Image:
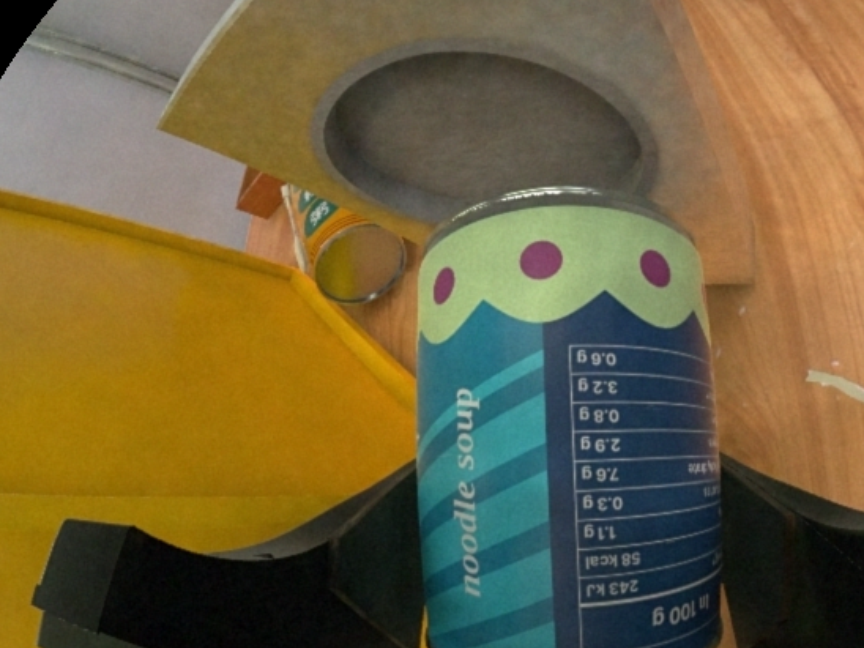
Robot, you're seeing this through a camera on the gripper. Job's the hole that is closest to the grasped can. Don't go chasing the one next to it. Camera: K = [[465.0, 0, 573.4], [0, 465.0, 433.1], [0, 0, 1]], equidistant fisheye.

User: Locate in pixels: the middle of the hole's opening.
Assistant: [479, 164]

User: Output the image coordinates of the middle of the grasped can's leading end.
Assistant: [559, 260]

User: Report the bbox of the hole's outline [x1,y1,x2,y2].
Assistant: [323, 51, 641, 231]

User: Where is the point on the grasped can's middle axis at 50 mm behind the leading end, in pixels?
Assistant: [565, 421]

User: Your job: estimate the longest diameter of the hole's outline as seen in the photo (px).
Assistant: 321 px

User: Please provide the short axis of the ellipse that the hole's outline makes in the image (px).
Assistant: 176 px

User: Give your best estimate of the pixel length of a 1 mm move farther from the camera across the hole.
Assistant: 1.9

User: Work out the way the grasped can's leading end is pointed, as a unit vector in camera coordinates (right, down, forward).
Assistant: [-0.04, -1.00, 0.07]

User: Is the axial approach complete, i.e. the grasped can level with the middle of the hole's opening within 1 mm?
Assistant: No

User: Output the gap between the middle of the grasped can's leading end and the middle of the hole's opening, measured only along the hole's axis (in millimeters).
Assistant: 18.8 mm

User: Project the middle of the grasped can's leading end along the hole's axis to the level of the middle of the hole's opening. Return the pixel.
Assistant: [565, 208]

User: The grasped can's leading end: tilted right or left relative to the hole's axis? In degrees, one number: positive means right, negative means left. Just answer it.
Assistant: -6.9

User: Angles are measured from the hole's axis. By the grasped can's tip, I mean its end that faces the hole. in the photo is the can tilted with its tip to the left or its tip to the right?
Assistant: left

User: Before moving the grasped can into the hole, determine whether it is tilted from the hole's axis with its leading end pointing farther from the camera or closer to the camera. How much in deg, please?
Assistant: Farther, 4.1°

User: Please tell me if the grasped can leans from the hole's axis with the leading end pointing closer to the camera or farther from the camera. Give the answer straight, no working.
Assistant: Farther

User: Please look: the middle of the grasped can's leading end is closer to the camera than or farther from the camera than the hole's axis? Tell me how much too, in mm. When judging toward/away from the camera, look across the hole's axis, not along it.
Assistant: Farther, 19.9 mm

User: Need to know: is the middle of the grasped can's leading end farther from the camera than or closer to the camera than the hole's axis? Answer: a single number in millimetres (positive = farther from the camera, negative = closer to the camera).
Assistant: +19.9

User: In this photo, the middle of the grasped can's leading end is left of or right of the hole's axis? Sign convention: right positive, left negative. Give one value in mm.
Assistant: +27.6
